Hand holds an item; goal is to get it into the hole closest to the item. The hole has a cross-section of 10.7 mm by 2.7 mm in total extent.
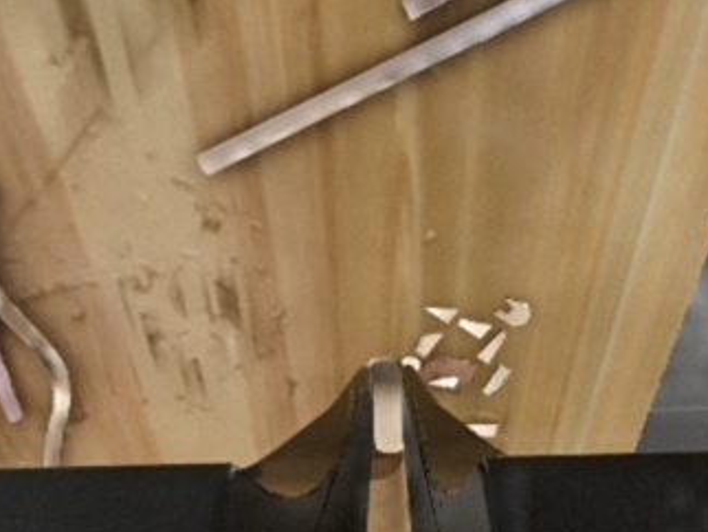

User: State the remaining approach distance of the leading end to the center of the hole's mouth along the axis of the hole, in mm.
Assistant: 10.2 mm
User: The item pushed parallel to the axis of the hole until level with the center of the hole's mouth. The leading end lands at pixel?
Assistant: x=391, y=469
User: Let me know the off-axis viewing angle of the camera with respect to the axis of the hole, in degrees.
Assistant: 43
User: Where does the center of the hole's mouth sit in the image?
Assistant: x=373, y=456
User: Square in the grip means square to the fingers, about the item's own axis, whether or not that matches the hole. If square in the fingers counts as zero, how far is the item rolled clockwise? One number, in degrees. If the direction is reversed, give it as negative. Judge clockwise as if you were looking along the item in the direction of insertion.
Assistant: 0
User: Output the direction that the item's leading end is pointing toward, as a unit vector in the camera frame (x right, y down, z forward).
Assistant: [0.01, 0.59, 0.80]
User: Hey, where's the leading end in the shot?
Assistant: x=390, y=450
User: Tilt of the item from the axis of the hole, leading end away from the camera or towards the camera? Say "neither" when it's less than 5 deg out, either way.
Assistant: away
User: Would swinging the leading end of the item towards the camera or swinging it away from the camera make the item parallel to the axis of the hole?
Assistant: towards
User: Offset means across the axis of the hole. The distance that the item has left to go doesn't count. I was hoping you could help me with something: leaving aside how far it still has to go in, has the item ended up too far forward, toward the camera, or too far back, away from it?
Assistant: forward
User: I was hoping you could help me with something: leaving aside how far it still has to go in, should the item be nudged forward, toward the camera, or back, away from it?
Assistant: back
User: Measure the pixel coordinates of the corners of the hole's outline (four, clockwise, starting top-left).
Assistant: x=359, y=455, x=387, y=453, x=387, y=458, x=359, y=460
